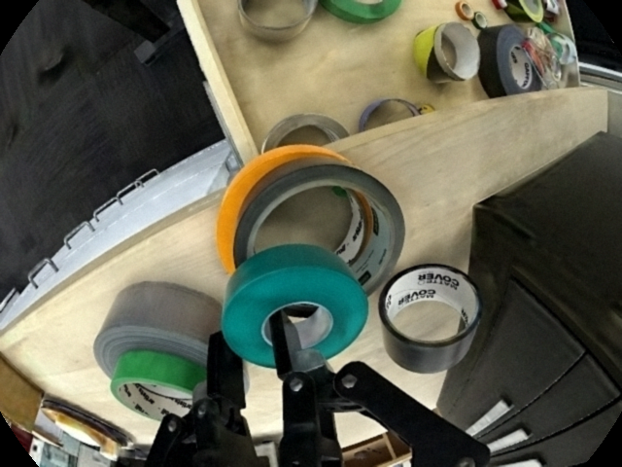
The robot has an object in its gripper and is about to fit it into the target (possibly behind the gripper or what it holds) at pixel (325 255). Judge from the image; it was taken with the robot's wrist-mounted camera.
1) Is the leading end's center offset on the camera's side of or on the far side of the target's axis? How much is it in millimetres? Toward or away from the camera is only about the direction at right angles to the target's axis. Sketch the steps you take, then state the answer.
Leading end at (291, 302), target at (325, 255)
Gap along the axis ≈ 7.0 mm
Pushed straight in, it lands at (289, 293)
Its miss has a component of 25.6 px away from the camera
Scale that way ≈ 1.43 px/mm
Offset = 25.6 / 1.43 = 17.9 mm
So: 17.9 mm to the far side

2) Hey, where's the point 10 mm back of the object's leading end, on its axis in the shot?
(294, 314)

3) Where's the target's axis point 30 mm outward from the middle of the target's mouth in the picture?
(343, 292)

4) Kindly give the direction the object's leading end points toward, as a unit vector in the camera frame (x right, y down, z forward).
[-0.21, -0.43, 0.88]

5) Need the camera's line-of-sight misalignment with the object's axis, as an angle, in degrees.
42

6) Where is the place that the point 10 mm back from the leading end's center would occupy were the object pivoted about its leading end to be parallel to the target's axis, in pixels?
(294, 315)
